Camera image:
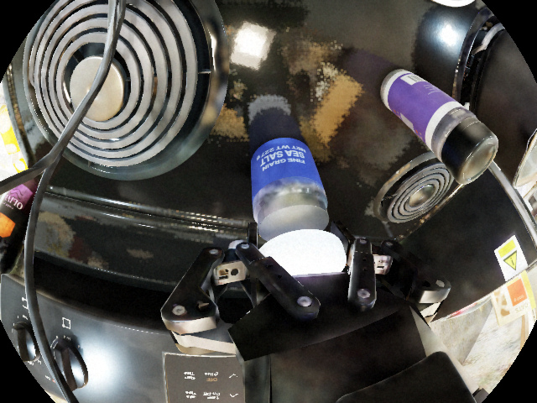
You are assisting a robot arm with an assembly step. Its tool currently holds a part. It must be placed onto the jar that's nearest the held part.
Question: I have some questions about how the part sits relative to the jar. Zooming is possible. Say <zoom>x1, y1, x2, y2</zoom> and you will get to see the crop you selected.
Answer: <zoom>210, 140, 380, 310</zoom>
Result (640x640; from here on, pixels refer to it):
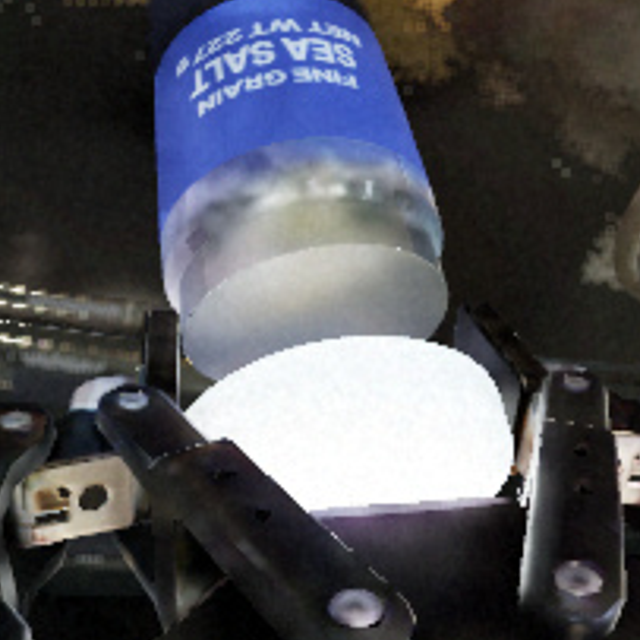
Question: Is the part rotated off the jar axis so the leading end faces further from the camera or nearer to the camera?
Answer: Further
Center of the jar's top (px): (318, 331)
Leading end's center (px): (338, 447)
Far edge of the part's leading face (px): (352, 522)
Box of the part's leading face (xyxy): [170, 335, 500, 527]
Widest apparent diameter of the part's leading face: 335 px
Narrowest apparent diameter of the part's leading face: 184 px
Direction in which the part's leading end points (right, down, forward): [-0.05, -0.64, 0.77]
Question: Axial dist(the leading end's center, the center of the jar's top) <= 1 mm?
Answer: No
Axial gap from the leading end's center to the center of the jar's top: 27.0 mm
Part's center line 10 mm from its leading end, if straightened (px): (347, 495)
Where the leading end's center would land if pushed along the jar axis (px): (315, 331)
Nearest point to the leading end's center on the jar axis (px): (341, 447)
